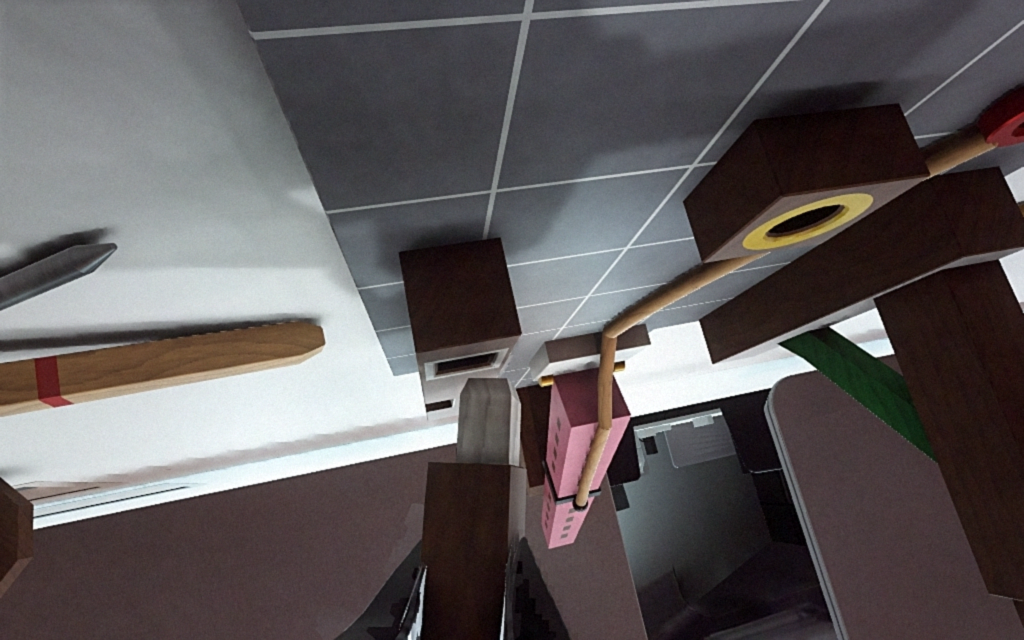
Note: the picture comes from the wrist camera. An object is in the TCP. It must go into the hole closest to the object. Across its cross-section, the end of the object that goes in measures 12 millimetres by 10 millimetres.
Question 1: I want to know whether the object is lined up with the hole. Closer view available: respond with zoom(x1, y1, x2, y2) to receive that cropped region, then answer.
zoom(290, 260, 660, 630)
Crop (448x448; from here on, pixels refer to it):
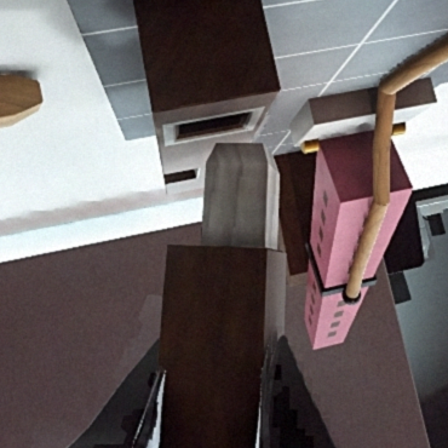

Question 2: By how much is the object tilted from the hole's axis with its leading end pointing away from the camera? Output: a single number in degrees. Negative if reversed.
+1

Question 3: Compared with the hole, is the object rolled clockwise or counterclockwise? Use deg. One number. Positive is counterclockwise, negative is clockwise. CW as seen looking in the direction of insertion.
+17

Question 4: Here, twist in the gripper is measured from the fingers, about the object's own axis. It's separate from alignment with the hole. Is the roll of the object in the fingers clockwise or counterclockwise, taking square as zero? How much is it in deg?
8° counterclockwise

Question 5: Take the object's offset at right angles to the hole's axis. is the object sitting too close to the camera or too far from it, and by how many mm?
too far from the camera, 2.5 mm

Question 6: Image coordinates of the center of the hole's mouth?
[211, 127]

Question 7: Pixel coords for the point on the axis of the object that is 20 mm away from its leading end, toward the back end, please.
[239, 275]

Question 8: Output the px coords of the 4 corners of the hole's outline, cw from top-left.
[176, 125], [250, 112], [242, 129], [177, 141]

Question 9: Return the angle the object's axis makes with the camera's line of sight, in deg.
80

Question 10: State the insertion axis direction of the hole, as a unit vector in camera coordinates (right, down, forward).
[-0.21, -0.95, 0.25]

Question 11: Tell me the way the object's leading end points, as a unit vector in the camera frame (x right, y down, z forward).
[0.04, -0.96, 0.28]

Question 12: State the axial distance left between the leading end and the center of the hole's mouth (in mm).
4.0

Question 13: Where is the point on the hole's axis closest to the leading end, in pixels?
[216, 151]

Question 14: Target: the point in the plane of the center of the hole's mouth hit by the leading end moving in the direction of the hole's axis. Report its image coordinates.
[240, 124]
